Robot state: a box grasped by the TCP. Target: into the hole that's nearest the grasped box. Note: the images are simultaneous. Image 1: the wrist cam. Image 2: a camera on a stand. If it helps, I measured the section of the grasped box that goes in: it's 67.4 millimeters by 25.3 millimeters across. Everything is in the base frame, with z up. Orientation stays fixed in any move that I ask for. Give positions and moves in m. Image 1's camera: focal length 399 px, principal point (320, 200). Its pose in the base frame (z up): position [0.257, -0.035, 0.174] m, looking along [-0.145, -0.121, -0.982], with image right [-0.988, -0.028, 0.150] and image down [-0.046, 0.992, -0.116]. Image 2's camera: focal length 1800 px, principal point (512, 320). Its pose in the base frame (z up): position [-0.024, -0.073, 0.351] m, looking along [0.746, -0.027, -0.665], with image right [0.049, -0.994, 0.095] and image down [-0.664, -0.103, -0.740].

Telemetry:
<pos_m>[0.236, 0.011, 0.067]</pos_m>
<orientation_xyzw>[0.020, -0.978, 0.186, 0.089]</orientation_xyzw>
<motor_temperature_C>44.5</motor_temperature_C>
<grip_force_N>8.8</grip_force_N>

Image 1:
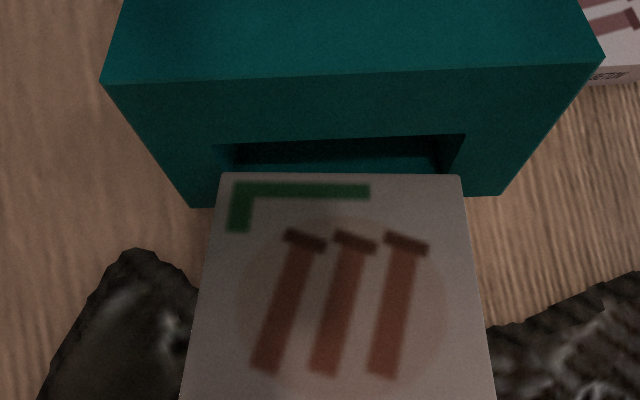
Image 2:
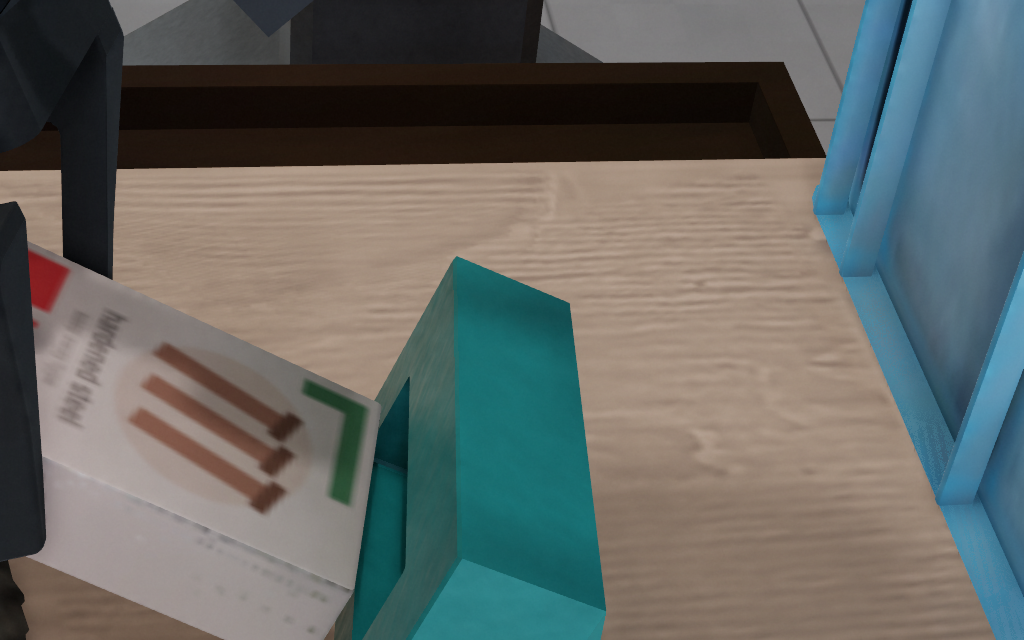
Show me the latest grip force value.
8.8 N
